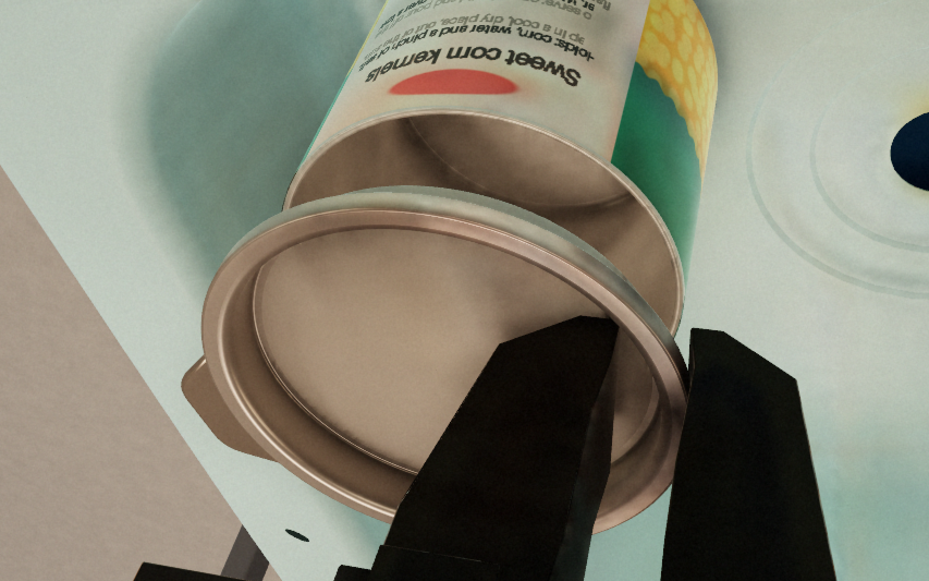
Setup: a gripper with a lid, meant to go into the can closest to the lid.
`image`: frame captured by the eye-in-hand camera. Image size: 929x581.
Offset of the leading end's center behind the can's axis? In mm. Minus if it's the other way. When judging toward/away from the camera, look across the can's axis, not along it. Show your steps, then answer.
Leading end at (455, 349), can at (476, 280)
Gap along the axis ≈ 21.2 mm
Pushed straight in, it lands at (491, 242)
Its miss has a component of 40.8 px toward the viewer
Scale that way ≈ 5.03 px/mm
Offset = 40.8 / 5.03 = 8.1 mm
Answer: -8.1

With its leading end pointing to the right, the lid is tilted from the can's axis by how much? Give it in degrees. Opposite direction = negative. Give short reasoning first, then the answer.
Leading end at (455, 349)
10 mm back along its center line: (436, 408)
If it were straight, that would be at (436, 407)
The difference has a component of 0.4 px to the left
At about 8.12 px/mm, that's 0.4 / 8.12 = 0.0 mm
Its back end leans asin(0.0 / 10) = 0° that way
Answer: 0

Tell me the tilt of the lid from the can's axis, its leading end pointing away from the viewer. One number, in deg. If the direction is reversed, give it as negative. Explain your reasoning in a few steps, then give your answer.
Leading end at (455, 349)
10 mm back along its center line: (436, 408)
If it were straight, that would be at (436, 407)
The difference has a component of 0.7 px away from the viewer
At about 5.06 px/mm, that's 0.7 / 5.06 = 0.1 mm
Its back end leans asin(0.1 / 10) = 1° that way, so its leading end points toward the viewer
Answer: -1

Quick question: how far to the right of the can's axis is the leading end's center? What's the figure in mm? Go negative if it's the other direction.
0.2

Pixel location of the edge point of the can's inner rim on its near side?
(526, 128)

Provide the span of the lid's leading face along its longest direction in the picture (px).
427 px

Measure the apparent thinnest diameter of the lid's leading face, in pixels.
279 px

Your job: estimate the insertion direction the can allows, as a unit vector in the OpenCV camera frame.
[0.22, -0.71, 0.67]

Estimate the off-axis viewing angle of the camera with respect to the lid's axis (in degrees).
49 degrees

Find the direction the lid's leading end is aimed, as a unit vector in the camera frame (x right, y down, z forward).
[0.23, -0.72, 0.66]
